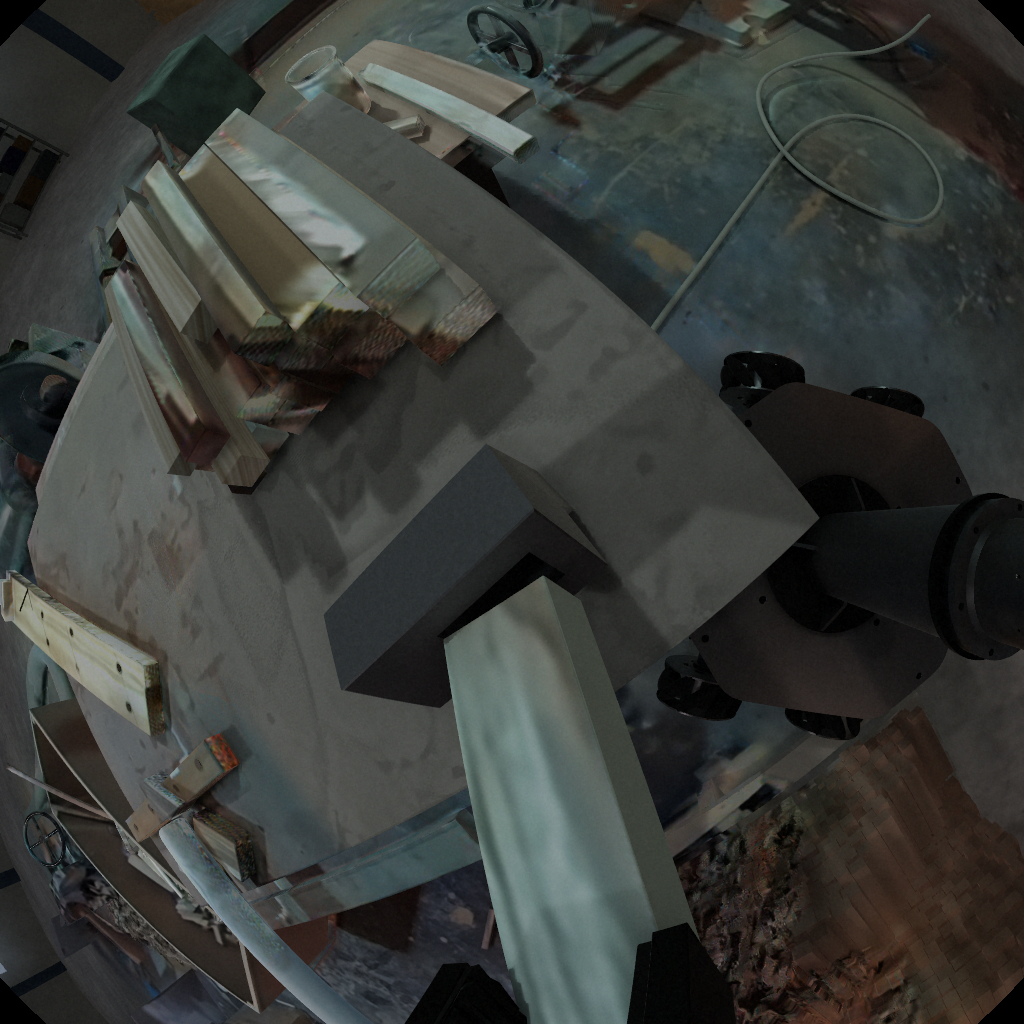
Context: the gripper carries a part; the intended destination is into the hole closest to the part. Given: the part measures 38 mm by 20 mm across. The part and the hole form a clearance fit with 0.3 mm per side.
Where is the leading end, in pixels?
(511, 620)

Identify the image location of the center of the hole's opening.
(501, 605)

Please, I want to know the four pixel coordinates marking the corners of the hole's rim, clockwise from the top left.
(436, 636), (529, 551), (565, 574), (479, 649)

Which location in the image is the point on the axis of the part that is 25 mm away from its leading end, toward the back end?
(531, 695)

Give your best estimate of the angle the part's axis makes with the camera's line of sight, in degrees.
58°

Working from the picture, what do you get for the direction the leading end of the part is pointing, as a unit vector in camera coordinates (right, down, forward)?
[-0.21, -0.68, 0.71]

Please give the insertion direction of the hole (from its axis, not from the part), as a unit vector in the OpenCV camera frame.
[-0.42, -0.61, 0.67]

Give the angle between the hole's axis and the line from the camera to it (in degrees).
57°

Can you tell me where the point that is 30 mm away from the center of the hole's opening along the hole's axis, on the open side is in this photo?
(546, 685)

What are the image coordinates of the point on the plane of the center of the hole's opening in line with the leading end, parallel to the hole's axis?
(502, 605)

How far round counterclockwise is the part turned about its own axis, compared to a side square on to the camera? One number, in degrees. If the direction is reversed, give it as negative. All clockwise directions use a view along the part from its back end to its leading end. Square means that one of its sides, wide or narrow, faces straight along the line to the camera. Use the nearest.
31

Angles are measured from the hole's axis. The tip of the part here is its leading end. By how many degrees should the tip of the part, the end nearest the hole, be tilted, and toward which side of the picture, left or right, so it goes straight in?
12° to the left

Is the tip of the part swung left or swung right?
It's swung right.

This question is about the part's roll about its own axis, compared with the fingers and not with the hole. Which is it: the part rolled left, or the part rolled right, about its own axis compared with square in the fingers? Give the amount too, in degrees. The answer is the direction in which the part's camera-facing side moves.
Left, 7°
